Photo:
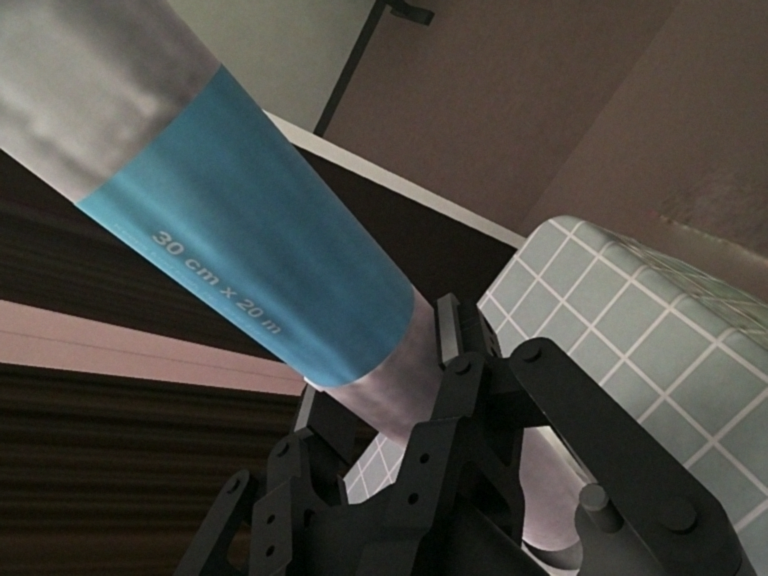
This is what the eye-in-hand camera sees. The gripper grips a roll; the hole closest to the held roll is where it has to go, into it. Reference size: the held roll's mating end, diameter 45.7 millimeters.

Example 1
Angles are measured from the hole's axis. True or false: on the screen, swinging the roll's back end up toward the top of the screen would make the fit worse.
True
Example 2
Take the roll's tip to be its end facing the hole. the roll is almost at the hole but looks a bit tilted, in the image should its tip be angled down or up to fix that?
its tip should be angled up.
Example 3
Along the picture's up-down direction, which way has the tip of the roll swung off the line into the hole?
Downward
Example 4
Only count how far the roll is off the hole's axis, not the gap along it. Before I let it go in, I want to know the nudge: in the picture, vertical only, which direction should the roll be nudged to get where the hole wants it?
Down
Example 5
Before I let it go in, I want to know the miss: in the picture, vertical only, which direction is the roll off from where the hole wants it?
Up
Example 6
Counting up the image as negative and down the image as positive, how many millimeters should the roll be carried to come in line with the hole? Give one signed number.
+3.8 mm
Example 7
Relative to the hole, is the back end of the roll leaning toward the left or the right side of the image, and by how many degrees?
Toward the left side, 15 degrees
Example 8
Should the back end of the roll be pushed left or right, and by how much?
Right, 15°
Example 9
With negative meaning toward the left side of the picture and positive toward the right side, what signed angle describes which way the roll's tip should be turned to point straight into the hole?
-15°
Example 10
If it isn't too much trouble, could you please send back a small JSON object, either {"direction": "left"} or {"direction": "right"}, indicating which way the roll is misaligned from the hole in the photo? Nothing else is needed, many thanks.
{"direction": "left"}
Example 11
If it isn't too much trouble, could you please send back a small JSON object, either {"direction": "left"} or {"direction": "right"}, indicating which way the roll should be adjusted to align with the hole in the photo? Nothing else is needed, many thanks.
{"direction": "right"}
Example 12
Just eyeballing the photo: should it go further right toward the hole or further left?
It should go further right.
